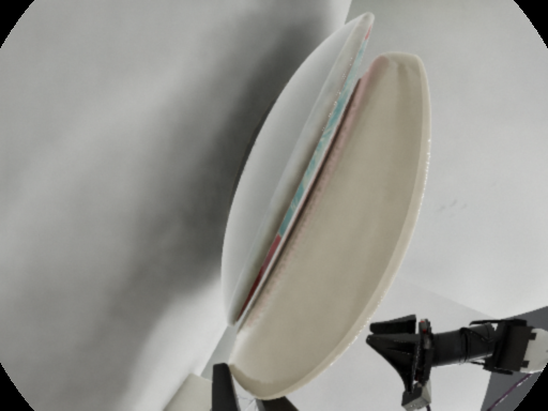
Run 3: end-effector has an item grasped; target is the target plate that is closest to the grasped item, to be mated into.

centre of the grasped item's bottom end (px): [299, 207]
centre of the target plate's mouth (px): [310, 174]
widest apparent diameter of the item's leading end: 290 px
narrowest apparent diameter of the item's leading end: 6 px
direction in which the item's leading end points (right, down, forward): [-0.89, -0.43, 0.11]
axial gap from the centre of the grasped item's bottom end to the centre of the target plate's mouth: 2.9 mm
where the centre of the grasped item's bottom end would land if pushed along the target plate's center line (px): [295, 205]
